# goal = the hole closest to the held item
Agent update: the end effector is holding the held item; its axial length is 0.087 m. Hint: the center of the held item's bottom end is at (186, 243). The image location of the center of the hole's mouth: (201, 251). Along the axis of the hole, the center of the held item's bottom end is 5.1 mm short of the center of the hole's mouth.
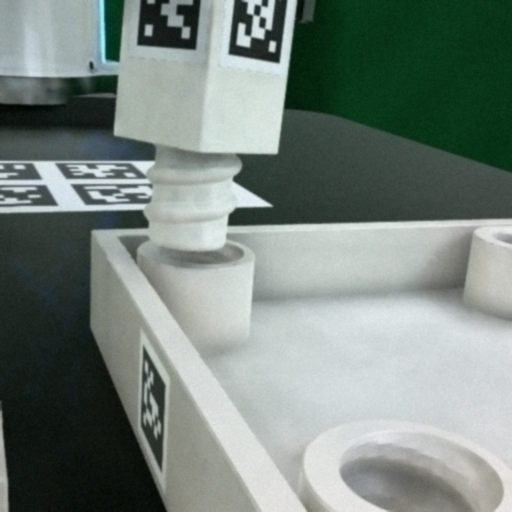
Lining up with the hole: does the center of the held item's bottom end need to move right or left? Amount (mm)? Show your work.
Leading end at (186, 243), hole at (201, 251)
Gap along the axis ≈ 5.1 mm
Pushed straight in, it lands at (185, 262)
Its miss has a component of 15.0 px left
Scale that way ≈ 3.72 px/mm
Offset = 15.0 / 3.72 = 4.0 mm
So: 4.0 mm right
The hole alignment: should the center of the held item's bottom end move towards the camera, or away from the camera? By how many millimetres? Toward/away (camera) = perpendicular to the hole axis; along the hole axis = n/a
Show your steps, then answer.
Leading end at (186, 243), hole at (201, 251)
Gap along the axis ≈ 5.1 mm
Pushed straight in, it lands at (185, 262)
Its miss has a component of 11.7 px towards the camera
Scale that way ≈ 1.1 px/mm
Offset = 11.7 / 1.1 = 10.6 mm
So: 10.6 mm away
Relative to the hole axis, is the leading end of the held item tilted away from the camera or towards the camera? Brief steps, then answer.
If it were straight, the held item would be seen about 74° from end-on
It's seen about 78° from end-on
Its upper end leans 78 - 74 = 4° away from the camera, so its leading end points towards the camera
So: towards
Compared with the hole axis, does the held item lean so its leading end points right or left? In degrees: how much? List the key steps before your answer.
Leading end at (186, 243)
50 mm back along its center line: (206, 46)
If it were straight, that would be at (195, 45)
The difference has a component of 11.1 px right
At about 4.1 px/mm, that's 11.1 / 4.1 = 2.7 mm
Its upper end leans asin(2.7 / 50) = 3° that way, so its leading end points left
So: 3° left
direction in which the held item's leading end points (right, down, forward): [-0.12, 0.97, 0.21]
